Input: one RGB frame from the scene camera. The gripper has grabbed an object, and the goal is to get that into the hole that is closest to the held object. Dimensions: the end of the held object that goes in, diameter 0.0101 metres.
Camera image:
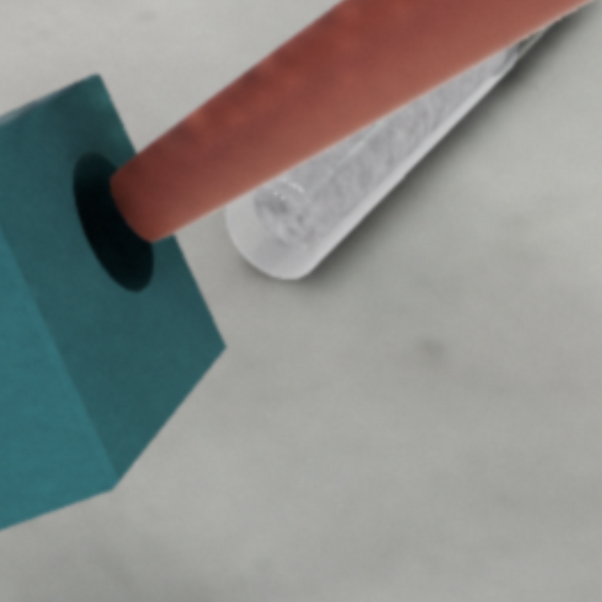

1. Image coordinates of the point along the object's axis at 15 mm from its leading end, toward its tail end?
(283, 111)
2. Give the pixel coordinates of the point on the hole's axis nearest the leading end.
(123, 217)
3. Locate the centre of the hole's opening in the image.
(114, 221)
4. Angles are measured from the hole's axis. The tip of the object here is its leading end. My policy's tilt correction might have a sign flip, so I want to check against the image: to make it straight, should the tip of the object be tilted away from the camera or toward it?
The tip should be tilted away from the camera.
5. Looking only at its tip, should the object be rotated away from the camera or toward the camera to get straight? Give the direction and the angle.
Away from the camera, 5°
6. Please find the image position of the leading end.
(123, 214)
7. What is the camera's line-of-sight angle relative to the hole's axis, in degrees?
66
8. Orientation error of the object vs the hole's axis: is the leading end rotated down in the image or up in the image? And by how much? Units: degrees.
10 degrees down
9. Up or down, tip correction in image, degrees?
Up 10°
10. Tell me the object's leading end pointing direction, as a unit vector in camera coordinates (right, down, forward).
[-0.82, 0.54, 0.19]
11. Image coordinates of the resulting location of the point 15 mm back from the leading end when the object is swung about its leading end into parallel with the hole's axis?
(294, 144)
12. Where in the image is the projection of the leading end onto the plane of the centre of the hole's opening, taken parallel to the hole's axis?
(114, 218)
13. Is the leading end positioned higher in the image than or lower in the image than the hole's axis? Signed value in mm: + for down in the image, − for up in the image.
-0.2
